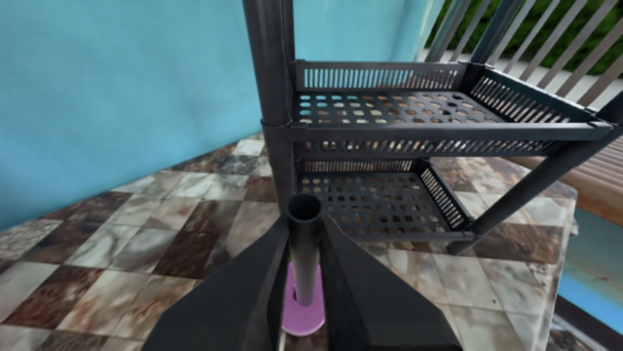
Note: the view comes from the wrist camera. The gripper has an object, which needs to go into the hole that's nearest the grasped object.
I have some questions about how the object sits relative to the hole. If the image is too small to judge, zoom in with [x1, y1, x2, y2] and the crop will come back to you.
[260, 251, 360, 351]
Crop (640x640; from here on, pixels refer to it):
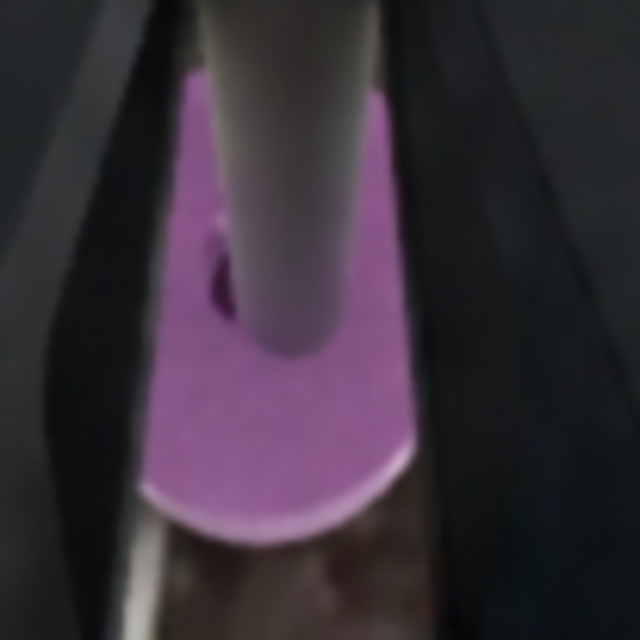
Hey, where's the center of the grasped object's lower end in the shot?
[291, 290]
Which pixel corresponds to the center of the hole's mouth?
[263, 259]
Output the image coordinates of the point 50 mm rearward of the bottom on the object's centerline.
[290, 173]
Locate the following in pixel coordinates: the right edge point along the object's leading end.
[349, 291]
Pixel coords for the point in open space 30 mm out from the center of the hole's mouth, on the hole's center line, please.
[260, 206]
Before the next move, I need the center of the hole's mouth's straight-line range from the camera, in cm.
25.5 cm
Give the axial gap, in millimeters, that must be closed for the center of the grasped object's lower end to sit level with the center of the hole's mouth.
Hard to tell from nearly end-on: roughly 14 to 41 mm. A side view would settle it.
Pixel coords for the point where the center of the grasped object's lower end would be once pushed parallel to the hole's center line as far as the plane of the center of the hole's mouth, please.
[292, 343]
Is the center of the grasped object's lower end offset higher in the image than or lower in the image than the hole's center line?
Lower
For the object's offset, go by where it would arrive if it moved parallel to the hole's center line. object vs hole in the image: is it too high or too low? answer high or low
low
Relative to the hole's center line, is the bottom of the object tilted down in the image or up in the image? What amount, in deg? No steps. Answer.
Down, 1 deg
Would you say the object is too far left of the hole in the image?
No
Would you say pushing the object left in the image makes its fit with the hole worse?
No
